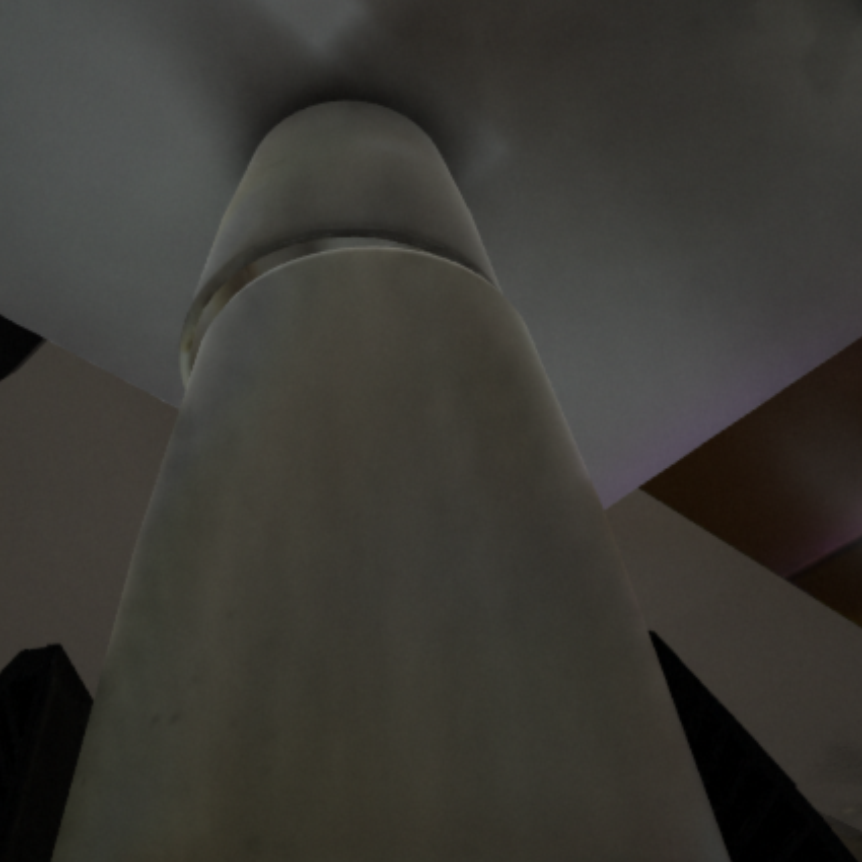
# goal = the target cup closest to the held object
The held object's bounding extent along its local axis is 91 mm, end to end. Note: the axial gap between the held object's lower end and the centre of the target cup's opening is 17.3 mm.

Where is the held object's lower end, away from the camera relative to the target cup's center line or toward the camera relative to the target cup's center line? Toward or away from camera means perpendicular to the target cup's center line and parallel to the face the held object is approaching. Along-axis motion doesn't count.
toward
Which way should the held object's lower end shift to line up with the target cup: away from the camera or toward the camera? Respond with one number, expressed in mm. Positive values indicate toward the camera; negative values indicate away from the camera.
-19.3
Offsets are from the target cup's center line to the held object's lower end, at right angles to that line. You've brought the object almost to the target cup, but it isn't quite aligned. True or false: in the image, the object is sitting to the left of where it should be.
False
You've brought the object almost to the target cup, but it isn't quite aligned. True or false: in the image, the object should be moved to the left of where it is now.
True
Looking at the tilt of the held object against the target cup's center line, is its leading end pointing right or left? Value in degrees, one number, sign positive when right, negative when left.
0
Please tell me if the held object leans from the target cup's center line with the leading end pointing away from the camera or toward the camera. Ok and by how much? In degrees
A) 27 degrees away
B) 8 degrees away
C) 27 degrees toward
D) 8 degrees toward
D
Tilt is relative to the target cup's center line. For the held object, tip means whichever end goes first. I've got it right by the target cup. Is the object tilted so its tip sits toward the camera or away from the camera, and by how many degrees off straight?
Tip toward the camera, 8°
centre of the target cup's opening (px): [350, 370]
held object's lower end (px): [366, 357]
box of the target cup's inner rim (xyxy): [189, 238, 507, 476]
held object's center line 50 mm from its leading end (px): [377, 602]
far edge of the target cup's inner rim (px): [353, 477]
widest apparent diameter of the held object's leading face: 314 px
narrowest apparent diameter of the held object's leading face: 205 px
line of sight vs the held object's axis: 50 degrees
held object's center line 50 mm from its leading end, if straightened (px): [375, 579]
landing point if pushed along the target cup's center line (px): [364, 306]
